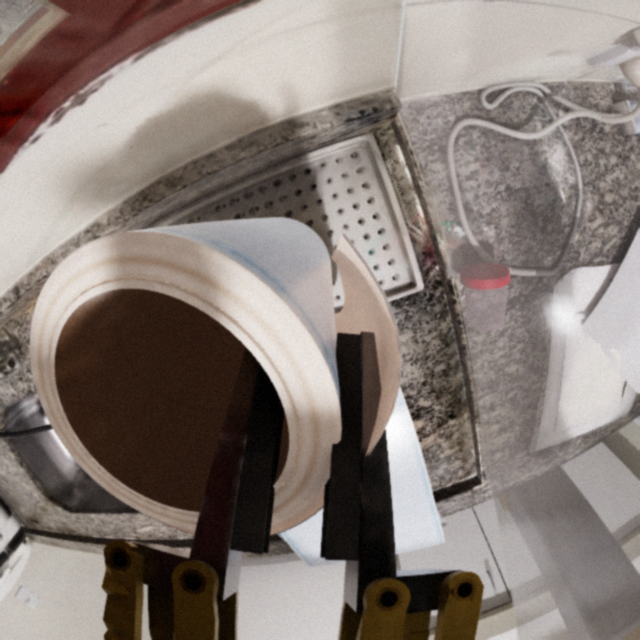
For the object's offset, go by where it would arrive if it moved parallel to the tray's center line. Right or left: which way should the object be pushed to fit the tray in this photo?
It should be pushed to the left.
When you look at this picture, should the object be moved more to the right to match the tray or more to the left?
left
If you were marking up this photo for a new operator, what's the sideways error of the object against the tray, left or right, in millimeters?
Right, 46.6 mm
